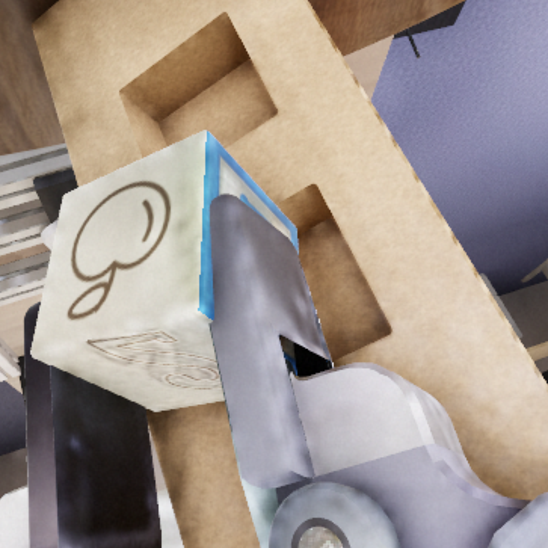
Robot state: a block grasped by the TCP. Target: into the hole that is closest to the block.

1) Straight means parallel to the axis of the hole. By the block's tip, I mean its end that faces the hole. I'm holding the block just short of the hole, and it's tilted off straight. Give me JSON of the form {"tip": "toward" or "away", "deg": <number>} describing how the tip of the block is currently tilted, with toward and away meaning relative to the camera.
{"tip": "toward", "deg": 12}
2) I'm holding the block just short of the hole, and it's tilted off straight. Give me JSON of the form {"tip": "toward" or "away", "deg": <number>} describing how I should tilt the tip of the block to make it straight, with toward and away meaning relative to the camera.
{"tip": "away", "deg": 12}
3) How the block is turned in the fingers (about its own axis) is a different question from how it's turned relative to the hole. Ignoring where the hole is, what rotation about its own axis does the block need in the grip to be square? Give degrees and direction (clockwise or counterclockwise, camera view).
10° counterclockwise
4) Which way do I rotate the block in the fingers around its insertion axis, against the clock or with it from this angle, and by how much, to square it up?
Against the clock, 10°
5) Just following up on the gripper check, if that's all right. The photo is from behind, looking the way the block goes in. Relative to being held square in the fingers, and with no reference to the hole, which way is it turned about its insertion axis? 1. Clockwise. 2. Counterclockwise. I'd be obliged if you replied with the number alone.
1
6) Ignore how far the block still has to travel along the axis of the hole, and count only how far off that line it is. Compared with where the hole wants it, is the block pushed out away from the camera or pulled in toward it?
Pushed out
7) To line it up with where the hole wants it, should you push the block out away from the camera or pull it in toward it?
Pull in
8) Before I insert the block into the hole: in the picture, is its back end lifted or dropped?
Lifted
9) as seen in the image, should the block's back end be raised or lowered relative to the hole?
it should be lowered.
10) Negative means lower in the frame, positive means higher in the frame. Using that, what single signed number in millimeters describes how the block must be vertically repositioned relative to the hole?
+7.9 mm
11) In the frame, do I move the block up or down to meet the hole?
up
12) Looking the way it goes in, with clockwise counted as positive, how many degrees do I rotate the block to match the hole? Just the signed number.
-15
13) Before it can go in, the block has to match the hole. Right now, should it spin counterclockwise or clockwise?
counterclockwise
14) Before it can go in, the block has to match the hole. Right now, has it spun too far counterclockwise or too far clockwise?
clockwise
